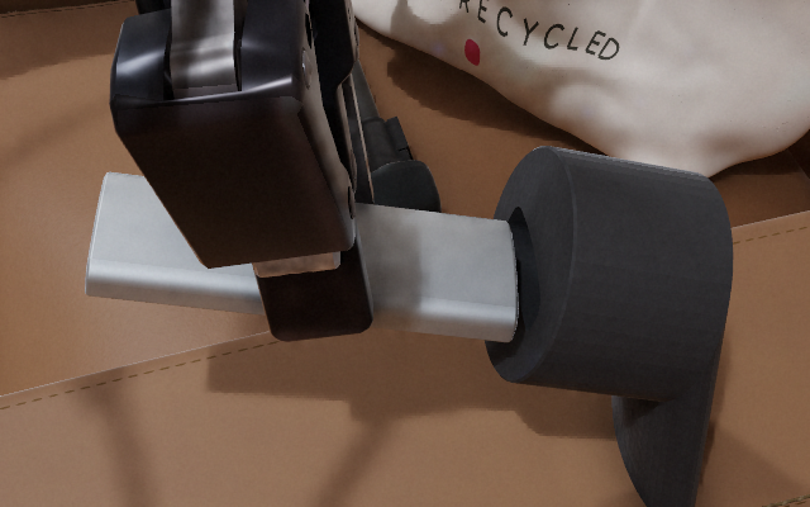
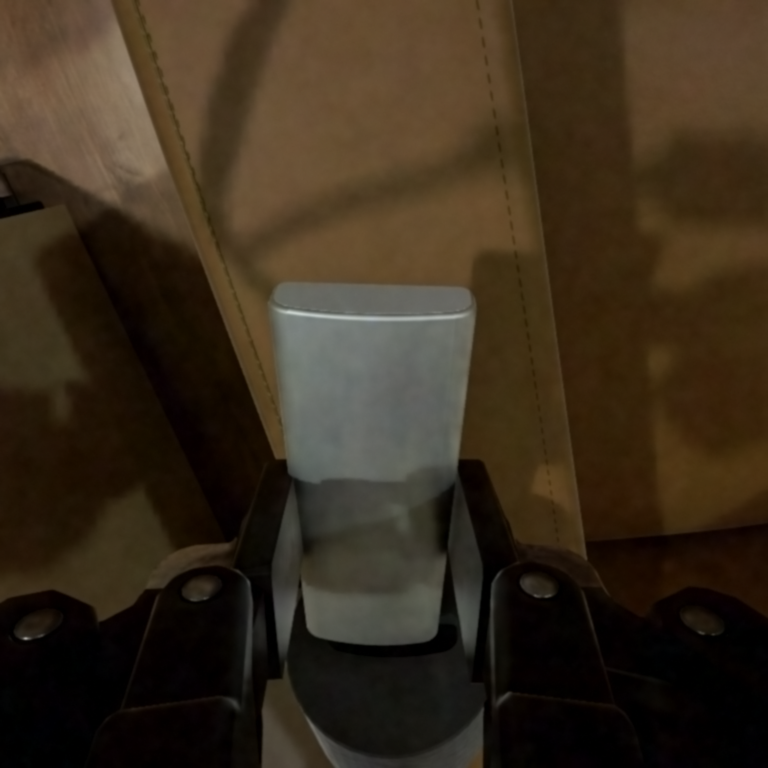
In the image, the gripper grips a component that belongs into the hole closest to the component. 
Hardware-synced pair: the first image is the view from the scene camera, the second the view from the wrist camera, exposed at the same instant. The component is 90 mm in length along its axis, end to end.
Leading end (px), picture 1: [511, 276]
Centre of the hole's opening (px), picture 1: [523, 263]
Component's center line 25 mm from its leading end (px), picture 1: [399, 263]
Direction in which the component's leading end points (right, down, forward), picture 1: [0.98, 0.12, 0.14]
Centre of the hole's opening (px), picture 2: [391, 634]
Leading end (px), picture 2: [372, 627]
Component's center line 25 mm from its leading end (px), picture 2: [372, 564]
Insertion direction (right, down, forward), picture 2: [0.08, 0.72, 0.69]
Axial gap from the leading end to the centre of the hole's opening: 3.7 mm
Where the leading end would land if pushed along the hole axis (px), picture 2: [373, 633]
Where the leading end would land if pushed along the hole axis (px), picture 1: [526, 278]
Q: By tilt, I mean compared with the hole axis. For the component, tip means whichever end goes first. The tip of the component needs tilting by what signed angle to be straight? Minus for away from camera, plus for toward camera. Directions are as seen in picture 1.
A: -9°
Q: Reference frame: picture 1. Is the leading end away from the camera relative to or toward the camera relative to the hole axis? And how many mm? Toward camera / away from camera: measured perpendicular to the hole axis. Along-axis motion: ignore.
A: 3.1 mm toward
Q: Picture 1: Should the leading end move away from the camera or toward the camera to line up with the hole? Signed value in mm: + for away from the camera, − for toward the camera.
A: +3.1
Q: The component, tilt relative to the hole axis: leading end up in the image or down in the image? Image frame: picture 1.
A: Up
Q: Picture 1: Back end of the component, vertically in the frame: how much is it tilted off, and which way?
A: 2°, down
